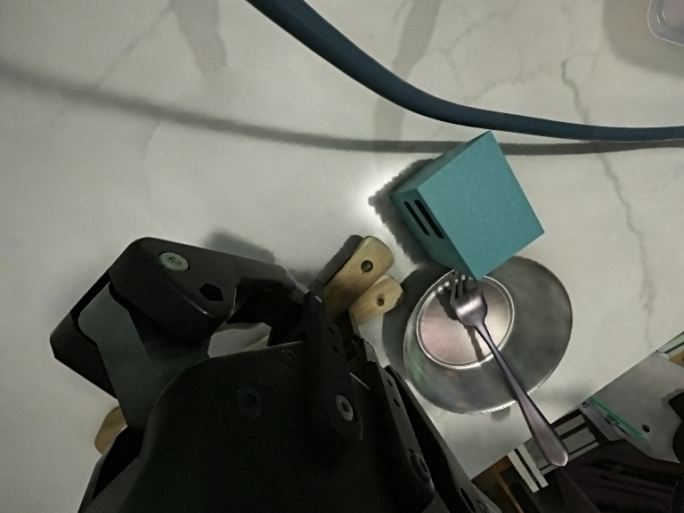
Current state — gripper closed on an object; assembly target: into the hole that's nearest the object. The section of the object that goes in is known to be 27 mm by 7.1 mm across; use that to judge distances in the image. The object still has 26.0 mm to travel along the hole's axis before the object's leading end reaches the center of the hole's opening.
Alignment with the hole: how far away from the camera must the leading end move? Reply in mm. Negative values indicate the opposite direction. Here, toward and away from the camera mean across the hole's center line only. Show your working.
Leading end at (385, 244), hole at (417, 218)
Gap along the axis ≈ 26.0 mm
Pushed straight in, it lands at (416, 220)
Its miss has a component of 1.3 px farther from the camera
Scale that way ≈ 0.47 px/mm
Offset = 1.3 / 0.47 = 2.8 mm
Answer: -2.8

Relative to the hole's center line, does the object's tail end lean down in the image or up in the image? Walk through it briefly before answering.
Leading end at (385, 244)
50 mm back along its center line: (334, 296)
If it were straight, that would be at (327, 288)
The difference has a component of 10.0 px down in the image
At about 1.44 px/mm, that's 10.0 / 1.44 = 6.9 mm
Its tail end leans asin(6.9 / 50) = 8° that way, so its leading end points up in the image
Answer: down

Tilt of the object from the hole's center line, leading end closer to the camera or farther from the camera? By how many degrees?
0 deg

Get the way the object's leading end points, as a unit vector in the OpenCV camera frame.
[0.69, -0.72, -0.08]

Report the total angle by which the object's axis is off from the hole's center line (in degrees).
8 deg
